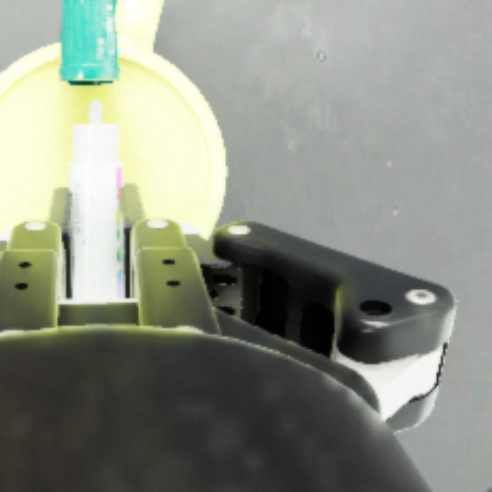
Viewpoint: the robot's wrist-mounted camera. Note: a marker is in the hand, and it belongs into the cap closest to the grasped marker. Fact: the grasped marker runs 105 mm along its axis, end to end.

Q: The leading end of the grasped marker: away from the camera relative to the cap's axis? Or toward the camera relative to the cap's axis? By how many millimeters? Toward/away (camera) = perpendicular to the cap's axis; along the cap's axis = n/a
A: Hard to tell from this view: probably between 15.0 mm toward and 11.0 mm away. A closer look or another angle would help.
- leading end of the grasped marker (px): (95, 99)
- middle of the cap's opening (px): (89, 82)
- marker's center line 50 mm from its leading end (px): (98, 266)
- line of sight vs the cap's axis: 84 deg
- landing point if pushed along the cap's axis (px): (95, 82)
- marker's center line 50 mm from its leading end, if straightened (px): (98, 266)
